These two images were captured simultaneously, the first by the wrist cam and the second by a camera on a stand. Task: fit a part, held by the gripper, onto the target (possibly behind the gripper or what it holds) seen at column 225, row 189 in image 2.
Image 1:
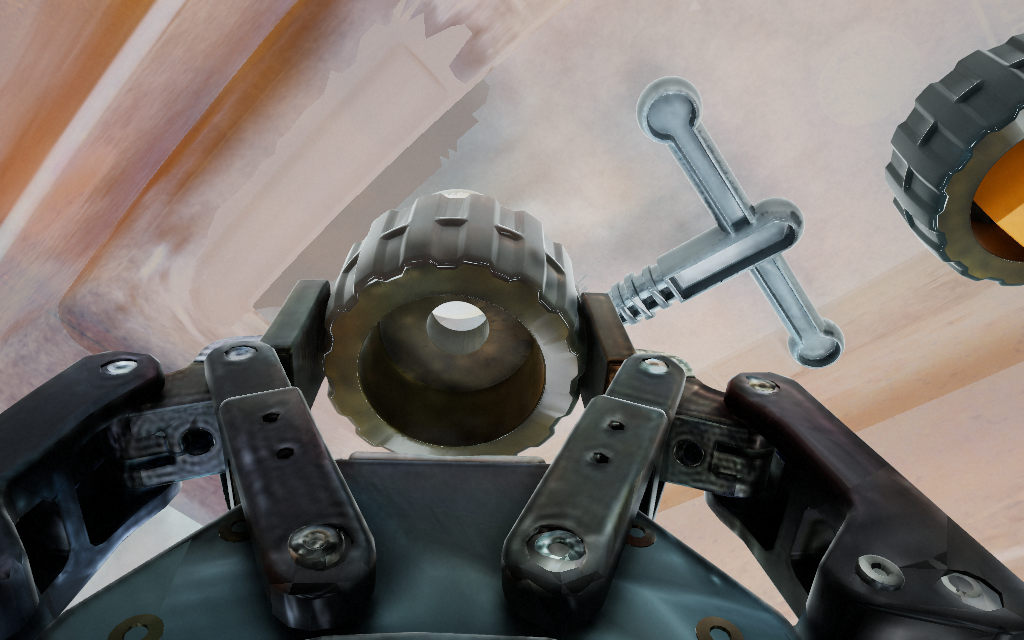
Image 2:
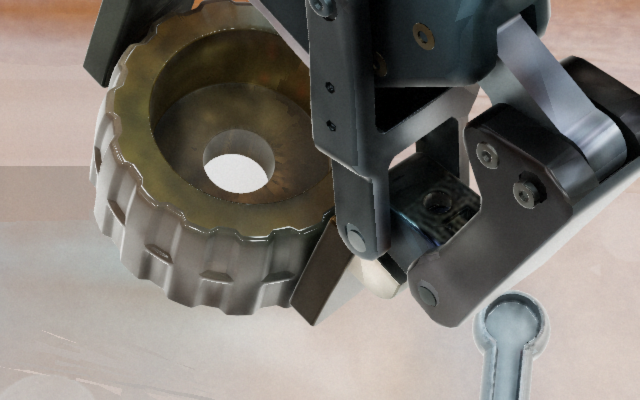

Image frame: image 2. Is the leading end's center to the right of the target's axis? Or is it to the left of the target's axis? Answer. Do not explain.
right
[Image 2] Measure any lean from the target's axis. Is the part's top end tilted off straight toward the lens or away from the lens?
Away from the lens, 3.2 degrees.
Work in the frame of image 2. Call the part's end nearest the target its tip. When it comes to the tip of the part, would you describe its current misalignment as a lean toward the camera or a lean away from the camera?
Toward
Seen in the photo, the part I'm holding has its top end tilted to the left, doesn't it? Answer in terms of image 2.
No
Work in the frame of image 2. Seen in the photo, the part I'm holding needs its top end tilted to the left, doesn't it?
Yes
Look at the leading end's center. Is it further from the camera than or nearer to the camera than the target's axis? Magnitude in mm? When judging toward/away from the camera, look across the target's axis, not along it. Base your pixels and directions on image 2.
2.0 mm nearer
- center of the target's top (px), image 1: (452, 290)
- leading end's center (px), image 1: (460, 303)
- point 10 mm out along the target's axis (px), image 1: (449, 313)
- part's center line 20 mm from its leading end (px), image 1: (455, 347)
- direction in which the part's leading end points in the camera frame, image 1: [0.00, -0.52, 0.85]
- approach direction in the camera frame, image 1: [0.02, -0.61, 0.80]
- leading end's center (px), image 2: (233, 187)
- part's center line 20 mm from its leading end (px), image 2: (243, 142)
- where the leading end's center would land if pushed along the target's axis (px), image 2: (232, 198)
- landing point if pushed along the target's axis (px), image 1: (462, 291)
